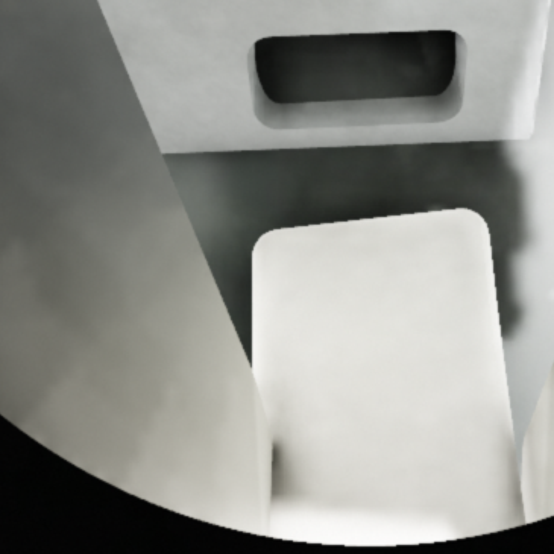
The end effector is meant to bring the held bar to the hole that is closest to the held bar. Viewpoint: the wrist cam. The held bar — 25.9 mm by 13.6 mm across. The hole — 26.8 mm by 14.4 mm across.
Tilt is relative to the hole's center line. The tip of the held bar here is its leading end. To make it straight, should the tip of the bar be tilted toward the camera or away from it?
The tip should be tilted 7.9° away from the camera.
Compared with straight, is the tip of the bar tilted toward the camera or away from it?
The tip is tilted 7.9° toward the camera.
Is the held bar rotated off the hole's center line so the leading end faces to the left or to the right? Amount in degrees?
left, 0.7 degrees
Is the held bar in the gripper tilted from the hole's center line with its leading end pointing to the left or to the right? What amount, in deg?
left, 0.7 degrees
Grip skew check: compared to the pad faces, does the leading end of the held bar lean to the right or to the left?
left
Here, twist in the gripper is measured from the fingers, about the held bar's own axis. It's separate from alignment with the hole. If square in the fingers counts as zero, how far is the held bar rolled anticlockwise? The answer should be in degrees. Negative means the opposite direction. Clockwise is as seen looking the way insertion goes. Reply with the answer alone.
6.9
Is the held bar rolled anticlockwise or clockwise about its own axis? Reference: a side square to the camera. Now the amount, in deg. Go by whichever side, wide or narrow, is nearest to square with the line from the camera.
anticlockwise, 5.3 degrees
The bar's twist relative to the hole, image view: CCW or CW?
CCW
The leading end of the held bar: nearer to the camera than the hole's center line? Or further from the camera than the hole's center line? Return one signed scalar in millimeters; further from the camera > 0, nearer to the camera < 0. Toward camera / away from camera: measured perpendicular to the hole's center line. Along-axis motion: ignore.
2.2
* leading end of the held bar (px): (372, 242)
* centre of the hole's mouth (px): (357, 81)
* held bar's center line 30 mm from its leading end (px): (390, 495)
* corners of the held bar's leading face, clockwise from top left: (251, 223), (478, 195), (483, 259), (276, 284)
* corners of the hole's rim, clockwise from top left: (242, 37), (468, 29), (462, 122), (256, 130)
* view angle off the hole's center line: 39.6 degrees
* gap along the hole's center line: 24.5 mm
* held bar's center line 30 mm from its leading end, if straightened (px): (385, 477)
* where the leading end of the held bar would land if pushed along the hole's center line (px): (364, 95)
